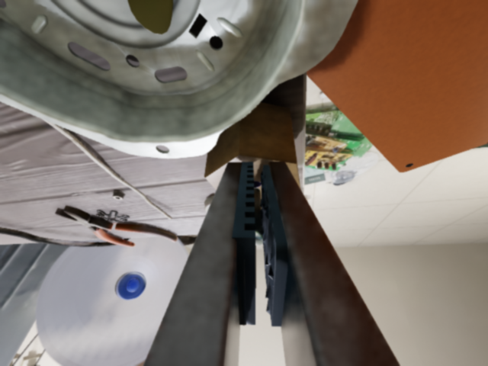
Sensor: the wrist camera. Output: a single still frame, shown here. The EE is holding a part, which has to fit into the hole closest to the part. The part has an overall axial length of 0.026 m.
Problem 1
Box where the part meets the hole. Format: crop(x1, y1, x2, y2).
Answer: crop(190, 130, 320, 260)
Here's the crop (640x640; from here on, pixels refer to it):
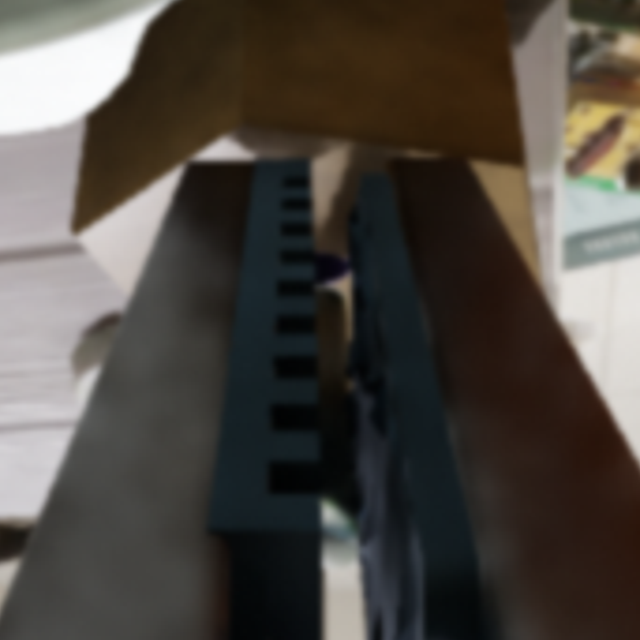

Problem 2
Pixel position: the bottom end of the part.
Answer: x=323, y=297

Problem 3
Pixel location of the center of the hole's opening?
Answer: x=318, y=268

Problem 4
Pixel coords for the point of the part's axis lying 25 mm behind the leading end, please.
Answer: x=329, y=540

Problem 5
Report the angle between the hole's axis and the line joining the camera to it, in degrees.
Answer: 60.3 deg

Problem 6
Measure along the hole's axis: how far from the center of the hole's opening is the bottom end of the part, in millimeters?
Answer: 3.0 mm

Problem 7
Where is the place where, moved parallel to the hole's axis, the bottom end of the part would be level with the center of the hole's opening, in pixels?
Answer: x=323, y=268

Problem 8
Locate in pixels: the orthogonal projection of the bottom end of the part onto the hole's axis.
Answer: x=318, y=297

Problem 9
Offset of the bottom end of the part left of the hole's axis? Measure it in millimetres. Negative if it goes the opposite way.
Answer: -0.4

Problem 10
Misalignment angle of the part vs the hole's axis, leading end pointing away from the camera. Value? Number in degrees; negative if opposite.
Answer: 18.7

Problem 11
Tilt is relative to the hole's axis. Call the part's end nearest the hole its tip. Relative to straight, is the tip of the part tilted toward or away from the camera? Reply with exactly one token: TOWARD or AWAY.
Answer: AWAY

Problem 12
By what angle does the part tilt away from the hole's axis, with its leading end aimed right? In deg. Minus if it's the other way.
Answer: -0.6
